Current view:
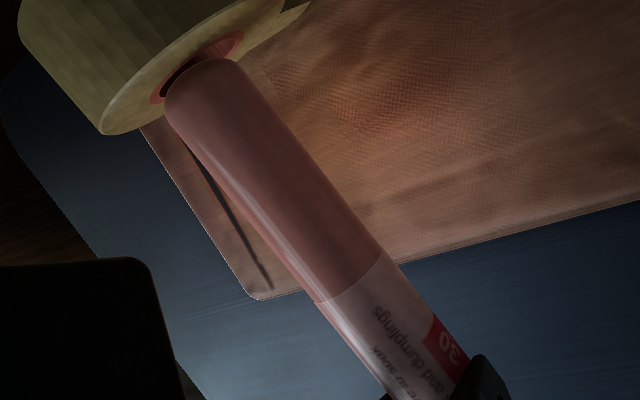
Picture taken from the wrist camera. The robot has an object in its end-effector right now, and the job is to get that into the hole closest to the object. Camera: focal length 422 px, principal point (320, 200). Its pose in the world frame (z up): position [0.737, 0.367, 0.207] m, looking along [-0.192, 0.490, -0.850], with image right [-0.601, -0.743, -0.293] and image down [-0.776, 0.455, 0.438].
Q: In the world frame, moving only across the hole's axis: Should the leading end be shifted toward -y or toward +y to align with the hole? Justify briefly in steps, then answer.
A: Move to the right ≈ 3.5 mm, along [0.00, -0.84, -0.54]
Move away from the viewer ≈ 7.6 mm, along [0.00, 0.54, -0.84]
y: 3.5 × -0.84 + 7.6 × 0.54 = 1.2 mm
Answer: +y
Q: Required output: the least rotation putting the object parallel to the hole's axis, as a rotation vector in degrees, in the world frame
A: [0, -4, -3]
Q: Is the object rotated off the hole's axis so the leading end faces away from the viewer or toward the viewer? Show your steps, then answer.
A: If it were straight, the object would be seen about 78° from end-on
It's seen about 73° from end-on
Its rear end leans 78 - 73 = 5° toward the viewer, so its leading end points away from the viewer
Answer: away
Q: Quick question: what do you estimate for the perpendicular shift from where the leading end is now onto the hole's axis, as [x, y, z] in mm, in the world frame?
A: [0.0, 1.2, -8.3]
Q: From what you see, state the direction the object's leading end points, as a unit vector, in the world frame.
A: [1.00, 0.05, -0.07]
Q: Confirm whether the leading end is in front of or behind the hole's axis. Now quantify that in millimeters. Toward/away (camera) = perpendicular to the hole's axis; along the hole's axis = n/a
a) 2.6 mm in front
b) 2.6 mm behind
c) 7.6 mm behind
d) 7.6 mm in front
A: d
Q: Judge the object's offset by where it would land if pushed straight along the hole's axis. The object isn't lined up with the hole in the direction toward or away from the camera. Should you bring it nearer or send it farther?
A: Farther
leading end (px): (188, 73)
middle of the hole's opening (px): (198, 68)
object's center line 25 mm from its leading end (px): (239, 137)
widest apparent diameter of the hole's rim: 94 px
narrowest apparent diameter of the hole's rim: 21 px
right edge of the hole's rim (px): (235, 40)
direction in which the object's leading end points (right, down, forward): [-0.61, -0.78, -0.11]
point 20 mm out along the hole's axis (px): (236, 117)
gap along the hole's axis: 1.2 mm
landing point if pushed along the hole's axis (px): (186, 70)
